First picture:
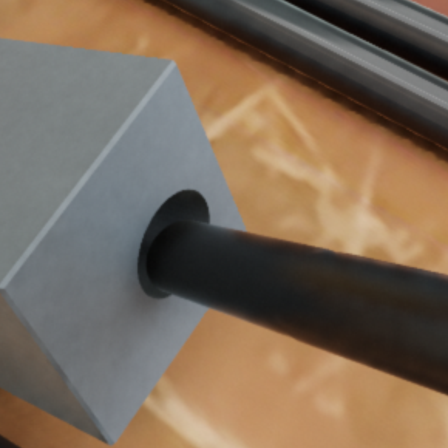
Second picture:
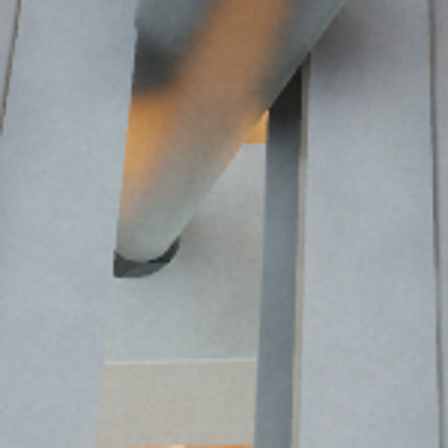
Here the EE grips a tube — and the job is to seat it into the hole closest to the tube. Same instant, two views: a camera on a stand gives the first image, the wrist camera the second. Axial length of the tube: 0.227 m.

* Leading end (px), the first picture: (180, 256)
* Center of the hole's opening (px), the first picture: (174, 244)
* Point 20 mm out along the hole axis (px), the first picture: (304, 283)
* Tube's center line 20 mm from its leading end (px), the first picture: (271, 282)
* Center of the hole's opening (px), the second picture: (132, 236)
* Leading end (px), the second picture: (140, 232)
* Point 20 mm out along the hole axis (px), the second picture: (112, 182)
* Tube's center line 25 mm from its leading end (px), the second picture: (144, 219)
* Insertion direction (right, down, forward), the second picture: [0.22, 0.31, 0.93]
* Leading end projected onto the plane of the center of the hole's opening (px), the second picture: (142, 237)
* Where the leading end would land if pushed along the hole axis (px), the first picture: (167, 252)
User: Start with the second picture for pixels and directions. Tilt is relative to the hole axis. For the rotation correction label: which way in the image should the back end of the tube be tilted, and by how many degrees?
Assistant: Left, 3°
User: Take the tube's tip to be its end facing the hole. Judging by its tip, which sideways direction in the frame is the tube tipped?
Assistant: Left
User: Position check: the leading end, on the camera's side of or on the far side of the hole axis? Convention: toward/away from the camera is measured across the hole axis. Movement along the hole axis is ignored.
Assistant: Camera's side
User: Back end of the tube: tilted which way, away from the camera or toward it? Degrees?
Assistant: Toward the camera, 24°
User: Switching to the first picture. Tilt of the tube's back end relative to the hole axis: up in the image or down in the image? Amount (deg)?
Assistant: 1° up
